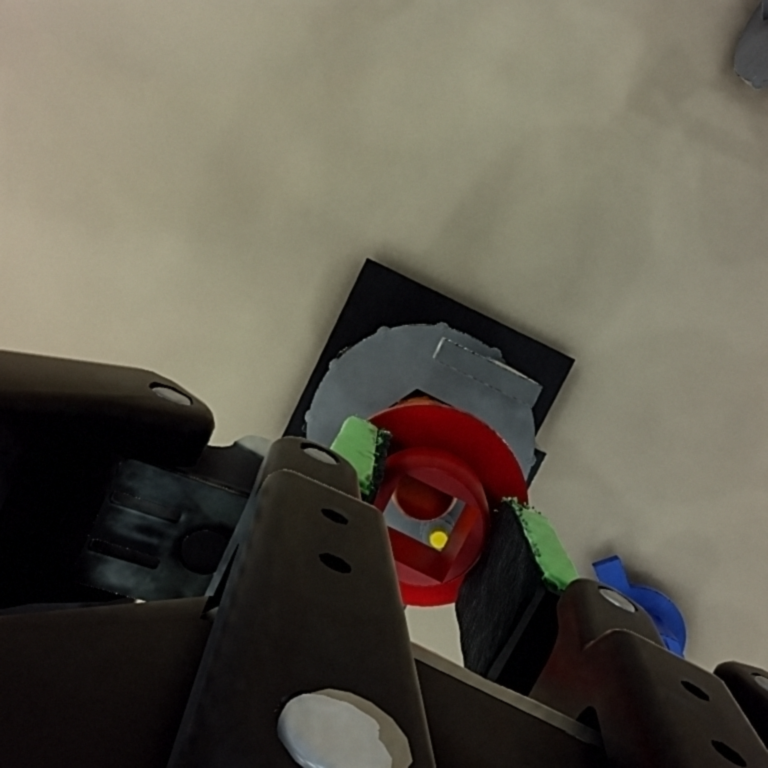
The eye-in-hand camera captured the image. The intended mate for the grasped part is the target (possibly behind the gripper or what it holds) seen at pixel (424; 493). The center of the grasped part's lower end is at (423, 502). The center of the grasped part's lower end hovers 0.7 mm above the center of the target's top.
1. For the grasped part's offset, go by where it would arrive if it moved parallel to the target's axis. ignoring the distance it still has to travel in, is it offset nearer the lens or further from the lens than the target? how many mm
further from the lens, 1.5 mm

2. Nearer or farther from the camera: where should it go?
nearer

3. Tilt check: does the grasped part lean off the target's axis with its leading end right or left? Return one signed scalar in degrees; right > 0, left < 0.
+2

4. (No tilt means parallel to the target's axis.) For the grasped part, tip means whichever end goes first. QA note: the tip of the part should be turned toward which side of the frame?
Left

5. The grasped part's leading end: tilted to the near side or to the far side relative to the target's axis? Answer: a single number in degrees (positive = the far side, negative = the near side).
-1

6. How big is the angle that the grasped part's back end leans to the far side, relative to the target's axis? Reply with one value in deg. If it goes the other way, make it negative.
+1

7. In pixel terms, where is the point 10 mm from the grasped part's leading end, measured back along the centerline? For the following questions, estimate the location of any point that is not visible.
(423, 517)

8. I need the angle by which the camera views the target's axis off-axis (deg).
15

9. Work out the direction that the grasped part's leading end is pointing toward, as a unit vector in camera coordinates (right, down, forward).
[0.06, -0.12, 0.99]

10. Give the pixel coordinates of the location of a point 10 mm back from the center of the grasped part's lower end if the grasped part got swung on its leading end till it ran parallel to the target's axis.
(424, 516)

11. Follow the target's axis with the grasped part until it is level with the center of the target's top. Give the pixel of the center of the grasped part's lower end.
(423, 501)

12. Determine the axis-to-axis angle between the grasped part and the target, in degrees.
2
